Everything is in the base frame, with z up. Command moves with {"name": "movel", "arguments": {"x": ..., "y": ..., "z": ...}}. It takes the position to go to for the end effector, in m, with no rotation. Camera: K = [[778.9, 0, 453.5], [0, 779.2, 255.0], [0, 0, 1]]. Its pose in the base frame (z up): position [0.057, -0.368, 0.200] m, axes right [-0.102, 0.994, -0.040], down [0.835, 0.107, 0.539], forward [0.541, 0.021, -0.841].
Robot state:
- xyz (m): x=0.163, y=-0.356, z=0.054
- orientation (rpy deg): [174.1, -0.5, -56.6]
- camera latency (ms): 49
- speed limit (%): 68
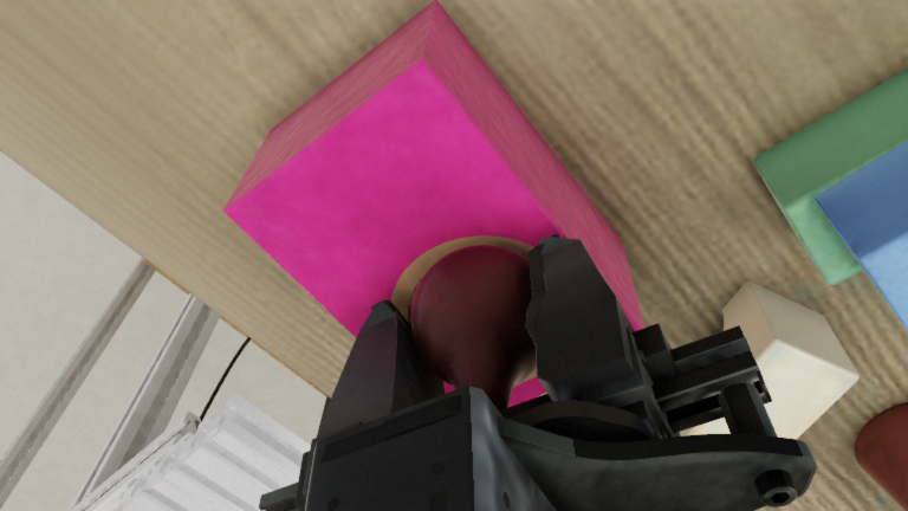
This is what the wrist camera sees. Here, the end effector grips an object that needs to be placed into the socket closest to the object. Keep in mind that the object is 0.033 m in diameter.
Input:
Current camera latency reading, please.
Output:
49 ms
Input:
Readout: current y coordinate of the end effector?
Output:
-0.356 m
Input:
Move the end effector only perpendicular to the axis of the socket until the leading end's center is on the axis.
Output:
{"name": "movel", "arguments": {"x": 0.172, "y": -0.355, "z": 0.054}}
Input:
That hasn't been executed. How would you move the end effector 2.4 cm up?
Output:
{"name": "movel", "arguments": {"x": 0.163, "y": -0.356, "z": 0.078}}
